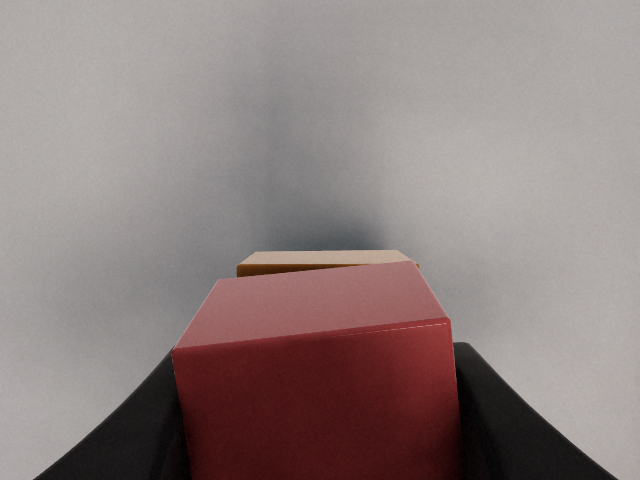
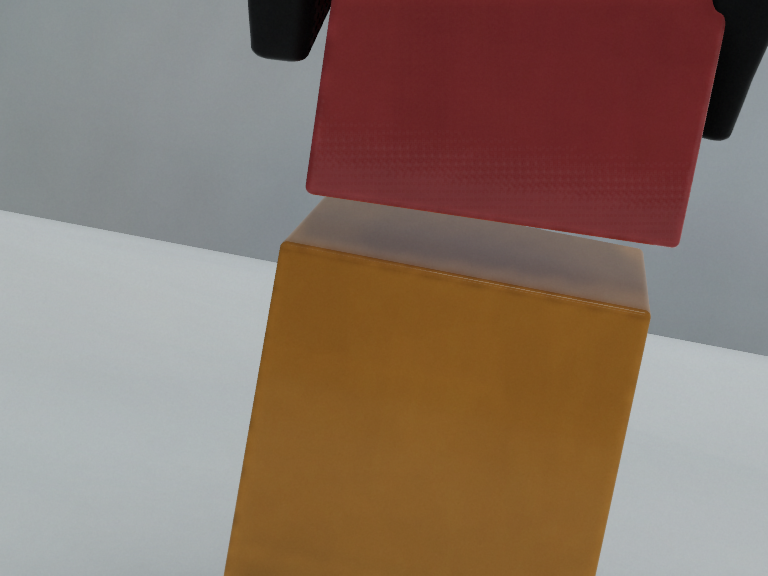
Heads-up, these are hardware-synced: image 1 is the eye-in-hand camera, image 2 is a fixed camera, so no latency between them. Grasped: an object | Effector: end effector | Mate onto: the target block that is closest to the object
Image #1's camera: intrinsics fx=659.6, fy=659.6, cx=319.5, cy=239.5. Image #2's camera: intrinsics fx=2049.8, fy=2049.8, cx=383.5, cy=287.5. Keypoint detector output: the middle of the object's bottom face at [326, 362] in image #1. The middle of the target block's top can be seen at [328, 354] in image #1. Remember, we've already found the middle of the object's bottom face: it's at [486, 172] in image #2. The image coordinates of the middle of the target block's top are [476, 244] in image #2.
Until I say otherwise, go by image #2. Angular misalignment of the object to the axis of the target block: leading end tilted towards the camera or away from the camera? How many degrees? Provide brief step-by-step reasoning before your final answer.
If it were straight, the object would be seen about 82° from end-on
It's seen about 75° from end-on
Its tail end leans 82 - 75 = 7° towards the camera, so its leading end points away from the camera
So: away, 7°
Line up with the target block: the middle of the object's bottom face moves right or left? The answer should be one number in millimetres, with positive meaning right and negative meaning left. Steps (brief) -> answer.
Leading end at [486, 172], target block at [476, 244]
Gap along the axis ≈ 8.4 mm
Pushed straight on, it lands at [472, 243]
Its miss has a component of 3.8 px left
Scale that way ≈ 8.66 px/mm
Offset = 3.8 / 8.66 = 0.4 mm
So: +0.4
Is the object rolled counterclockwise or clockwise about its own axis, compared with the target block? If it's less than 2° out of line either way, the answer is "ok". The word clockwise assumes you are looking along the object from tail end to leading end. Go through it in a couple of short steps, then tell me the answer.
Across its leading end, its midline runs from [313, 146] to [658, 198]
Matched to the target block, that would run from [315, 141] to [659, 203]
So it's rolled about 7° counterclockwise
So: counterclockwise
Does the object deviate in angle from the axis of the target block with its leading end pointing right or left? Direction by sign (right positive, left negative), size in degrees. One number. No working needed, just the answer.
+1
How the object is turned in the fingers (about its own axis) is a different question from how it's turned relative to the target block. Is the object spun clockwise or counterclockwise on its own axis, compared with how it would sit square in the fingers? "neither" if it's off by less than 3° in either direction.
counterclockwise
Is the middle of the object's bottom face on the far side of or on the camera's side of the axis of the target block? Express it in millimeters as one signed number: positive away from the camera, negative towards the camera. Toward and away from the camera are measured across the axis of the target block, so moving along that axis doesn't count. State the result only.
+0.4
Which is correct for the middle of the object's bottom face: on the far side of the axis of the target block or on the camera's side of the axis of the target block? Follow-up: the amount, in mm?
far side, 0.4 mm
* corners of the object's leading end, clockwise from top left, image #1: [215, 279], [413, 255], [432, 441], [244, 462]
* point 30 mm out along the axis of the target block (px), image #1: [330, 395]
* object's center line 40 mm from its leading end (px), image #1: [327, 461]
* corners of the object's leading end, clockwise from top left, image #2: [319, 103], [638, 151], [679, 252], [304, 196]
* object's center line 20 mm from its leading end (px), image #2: [516, 1]
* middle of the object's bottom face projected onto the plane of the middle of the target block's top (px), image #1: [326, 353]
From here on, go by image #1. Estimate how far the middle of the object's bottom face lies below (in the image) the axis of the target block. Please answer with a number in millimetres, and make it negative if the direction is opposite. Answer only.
-0.4
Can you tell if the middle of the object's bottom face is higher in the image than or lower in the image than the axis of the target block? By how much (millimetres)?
higher, 0.4 mm
